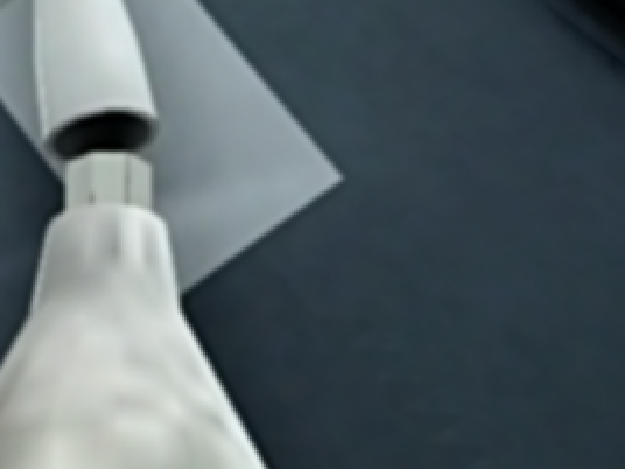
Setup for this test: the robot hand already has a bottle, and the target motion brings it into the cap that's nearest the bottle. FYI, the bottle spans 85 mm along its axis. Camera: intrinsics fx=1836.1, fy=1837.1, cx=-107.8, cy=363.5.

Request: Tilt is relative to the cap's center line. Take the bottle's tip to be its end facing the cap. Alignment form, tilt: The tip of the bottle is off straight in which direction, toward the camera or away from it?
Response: The tip is off straight by 2° away from the camera.
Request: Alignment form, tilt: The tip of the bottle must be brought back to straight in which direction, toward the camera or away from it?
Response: The tip must be brought back 2° toward the camera.
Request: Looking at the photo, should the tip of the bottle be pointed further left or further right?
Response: It should be pointed further left.
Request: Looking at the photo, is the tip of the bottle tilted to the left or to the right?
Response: To the right.
